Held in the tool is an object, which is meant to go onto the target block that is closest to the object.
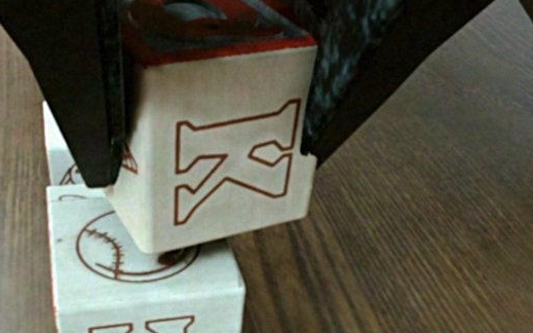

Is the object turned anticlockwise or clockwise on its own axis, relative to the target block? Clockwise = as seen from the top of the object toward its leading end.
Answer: Anticlockwise

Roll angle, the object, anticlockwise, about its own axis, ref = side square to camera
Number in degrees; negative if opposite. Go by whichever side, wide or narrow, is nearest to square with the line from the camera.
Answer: 26

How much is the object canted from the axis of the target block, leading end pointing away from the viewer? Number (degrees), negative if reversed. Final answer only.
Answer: -1

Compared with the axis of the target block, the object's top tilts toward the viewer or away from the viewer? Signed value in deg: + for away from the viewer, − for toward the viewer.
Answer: 1

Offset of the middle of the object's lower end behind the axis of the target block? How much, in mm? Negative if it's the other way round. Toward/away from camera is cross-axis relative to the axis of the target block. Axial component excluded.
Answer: 6.6

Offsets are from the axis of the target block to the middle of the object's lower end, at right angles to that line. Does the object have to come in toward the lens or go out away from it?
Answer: in
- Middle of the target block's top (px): (140, 239)
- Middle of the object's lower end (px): (192, 189)
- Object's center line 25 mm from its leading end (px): (198, 46)
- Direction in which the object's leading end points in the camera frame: [-0.08, 0.75, 0.66]
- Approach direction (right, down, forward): [-0.07, 0.74, 0.67]
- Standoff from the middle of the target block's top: 5.8 mm
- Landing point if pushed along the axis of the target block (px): (191, 216)
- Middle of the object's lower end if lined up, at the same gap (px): (139, 211)
